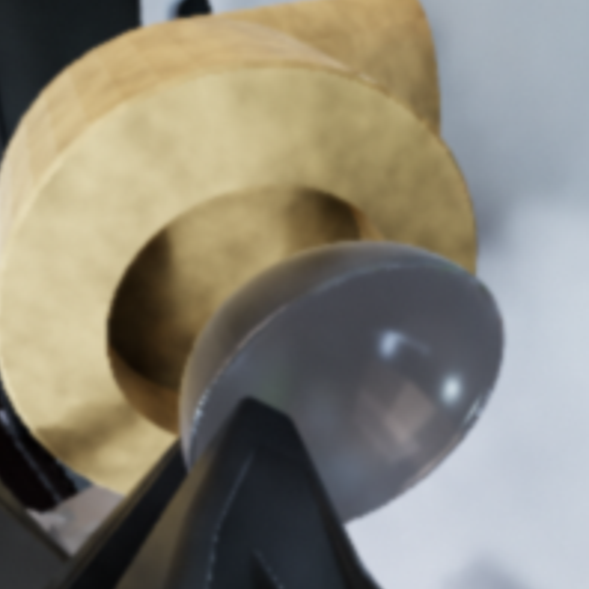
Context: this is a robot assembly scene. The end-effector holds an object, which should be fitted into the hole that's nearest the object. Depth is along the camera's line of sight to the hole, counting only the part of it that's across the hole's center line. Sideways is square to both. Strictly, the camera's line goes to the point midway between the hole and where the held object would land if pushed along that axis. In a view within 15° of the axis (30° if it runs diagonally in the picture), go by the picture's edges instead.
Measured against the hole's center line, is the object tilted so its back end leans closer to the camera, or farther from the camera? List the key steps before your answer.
If it were straight, the object would be seen about 37° from end-on
It's seen about 42° from end-on
Its back end leans 42 - 37 = 5° farther from the camera, so its leading end points closer to the camera
Answer: farther
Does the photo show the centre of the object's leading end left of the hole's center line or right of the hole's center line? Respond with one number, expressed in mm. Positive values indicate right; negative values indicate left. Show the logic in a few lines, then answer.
Leading end at (286, 321), hole at (262, 330)
Gap along the axis ≈ 0.7 mm
Pushed straight in, it lands at (284, 319)
Its miss has a component of 24.9 px right
Scale that way ≈ 5.73 px/mm
Offset = 24.9 / 5.73 = 4.3 mm
Answer: 4.3
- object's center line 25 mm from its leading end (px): (354, 412)
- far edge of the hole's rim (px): (320, 419)
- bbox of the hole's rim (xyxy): [105, 184, 399, 444]
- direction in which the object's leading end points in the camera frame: [-0.41, -0.61, 0.67]
